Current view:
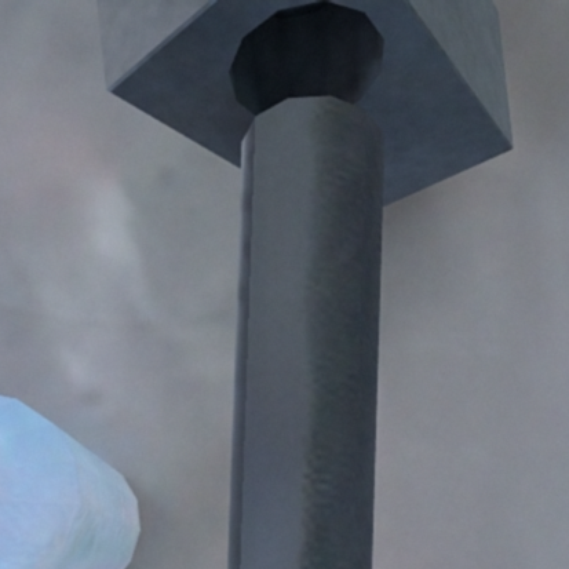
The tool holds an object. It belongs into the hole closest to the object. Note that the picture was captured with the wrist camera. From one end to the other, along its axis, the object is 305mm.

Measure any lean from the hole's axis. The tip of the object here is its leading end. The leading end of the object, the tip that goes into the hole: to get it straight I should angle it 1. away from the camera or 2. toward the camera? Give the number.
2
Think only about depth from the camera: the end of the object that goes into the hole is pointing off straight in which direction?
Away from the camera
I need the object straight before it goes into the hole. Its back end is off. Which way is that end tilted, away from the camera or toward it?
Toward the camera.
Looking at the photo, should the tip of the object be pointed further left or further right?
It should be pointed further left.
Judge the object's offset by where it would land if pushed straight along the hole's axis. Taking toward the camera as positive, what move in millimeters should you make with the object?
4.2 mm
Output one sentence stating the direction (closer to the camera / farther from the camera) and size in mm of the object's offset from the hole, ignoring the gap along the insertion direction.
The object is 4.2 mm farther from the camera.
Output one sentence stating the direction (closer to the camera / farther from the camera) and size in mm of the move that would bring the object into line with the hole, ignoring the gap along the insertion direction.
Move it 4.2 mm closer to the camera.
